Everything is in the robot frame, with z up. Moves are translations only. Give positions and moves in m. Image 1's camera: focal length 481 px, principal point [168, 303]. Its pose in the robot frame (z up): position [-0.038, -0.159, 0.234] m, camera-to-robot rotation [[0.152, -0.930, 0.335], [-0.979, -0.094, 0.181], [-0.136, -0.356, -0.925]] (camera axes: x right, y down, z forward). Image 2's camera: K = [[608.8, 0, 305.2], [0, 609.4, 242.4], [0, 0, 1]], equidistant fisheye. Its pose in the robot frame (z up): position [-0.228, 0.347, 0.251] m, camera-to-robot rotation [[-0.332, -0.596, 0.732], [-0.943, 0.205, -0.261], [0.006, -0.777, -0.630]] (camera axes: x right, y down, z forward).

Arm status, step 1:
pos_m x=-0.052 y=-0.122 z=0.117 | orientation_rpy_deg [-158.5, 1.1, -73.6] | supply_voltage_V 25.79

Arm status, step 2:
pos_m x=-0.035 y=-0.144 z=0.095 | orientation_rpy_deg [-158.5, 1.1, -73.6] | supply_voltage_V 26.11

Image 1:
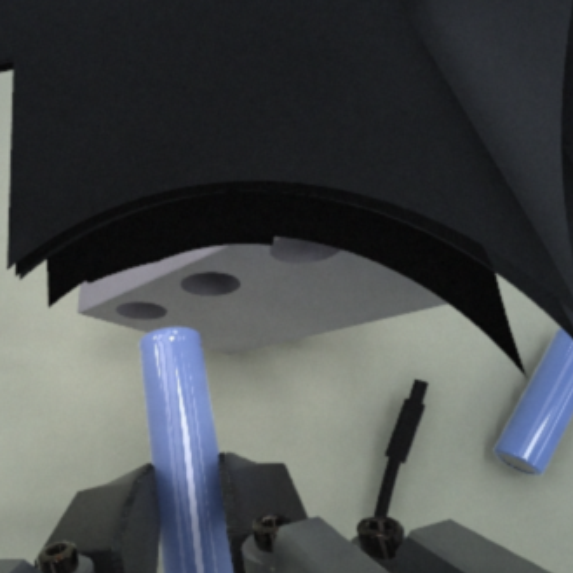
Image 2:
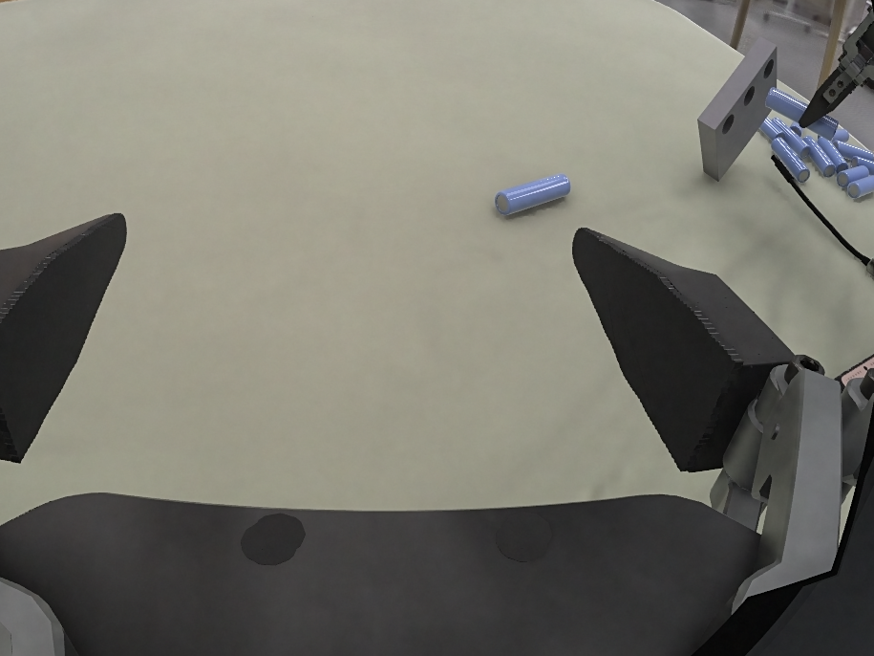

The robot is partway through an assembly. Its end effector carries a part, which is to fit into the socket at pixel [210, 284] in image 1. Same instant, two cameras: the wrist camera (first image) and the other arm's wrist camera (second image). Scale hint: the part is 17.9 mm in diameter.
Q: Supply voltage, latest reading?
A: 26.11 V
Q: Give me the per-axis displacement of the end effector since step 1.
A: x=0.017 y=-0.022 z=-0.022
